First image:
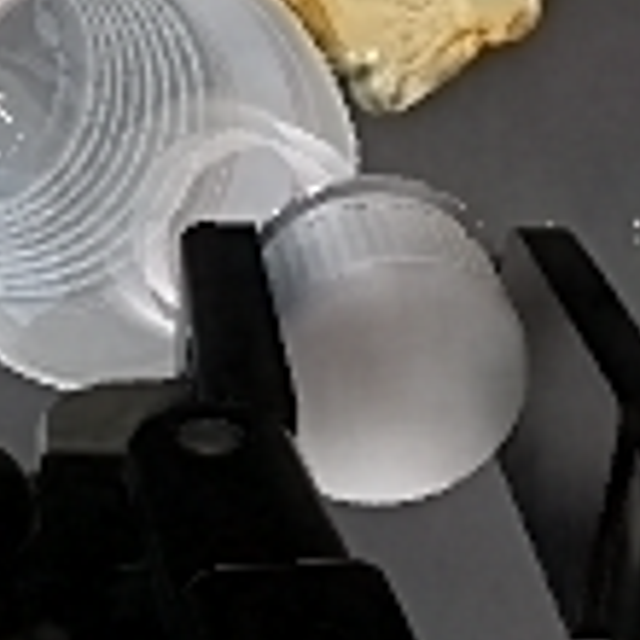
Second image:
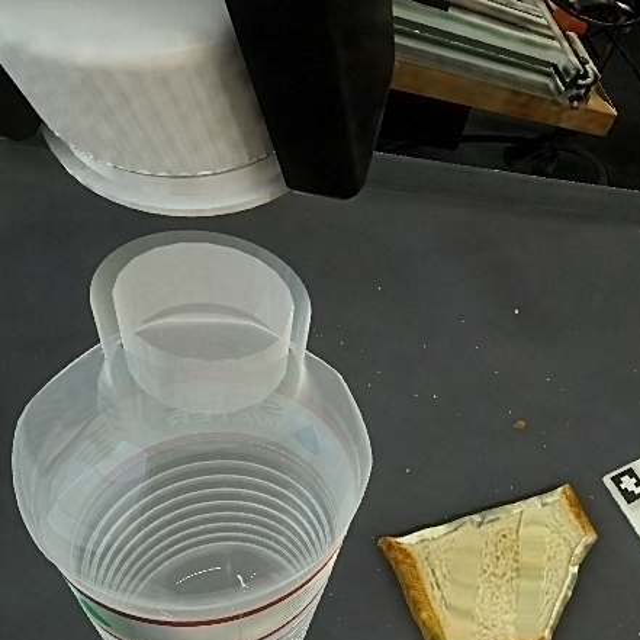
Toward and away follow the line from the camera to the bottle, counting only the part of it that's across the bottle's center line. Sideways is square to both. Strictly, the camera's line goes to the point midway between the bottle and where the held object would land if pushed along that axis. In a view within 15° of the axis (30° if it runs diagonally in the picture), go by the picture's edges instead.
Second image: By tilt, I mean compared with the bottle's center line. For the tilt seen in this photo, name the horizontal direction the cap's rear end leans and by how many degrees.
Left, 17.4°
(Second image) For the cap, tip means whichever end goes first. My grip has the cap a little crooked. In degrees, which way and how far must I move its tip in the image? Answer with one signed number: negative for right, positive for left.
17.4°
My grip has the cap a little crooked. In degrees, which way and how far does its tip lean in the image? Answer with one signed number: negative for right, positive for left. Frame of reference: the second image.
-17.4°
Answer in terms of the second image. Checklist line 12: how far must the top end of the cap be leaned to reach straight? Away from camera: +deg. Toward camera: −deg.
8.4°
